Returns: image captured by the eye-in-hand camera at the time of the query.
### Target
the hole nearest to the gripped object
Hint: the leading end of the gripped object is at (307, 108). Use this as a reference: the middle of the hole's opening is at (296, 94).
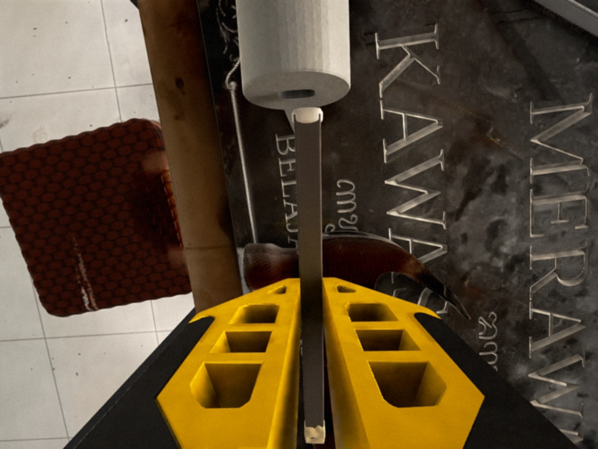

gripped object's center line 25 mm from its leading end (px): (309, 191)
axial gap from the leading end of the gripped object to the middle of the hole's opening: 0.47 cm
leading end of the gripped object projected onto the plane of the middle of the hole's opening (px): (306, 91)
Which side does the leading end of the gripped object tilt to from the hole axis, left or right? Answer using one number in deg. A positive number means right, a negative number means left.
+1
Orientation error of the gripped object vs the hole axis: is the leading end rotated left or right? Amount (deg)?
right, 1°
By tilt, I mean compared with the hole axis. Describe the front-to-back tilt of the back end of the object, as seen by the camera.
Leaning away from the camera
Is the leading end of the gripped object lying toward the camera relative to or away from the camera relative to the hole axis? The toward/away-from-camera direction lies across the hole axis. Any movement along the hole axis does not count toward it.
toward
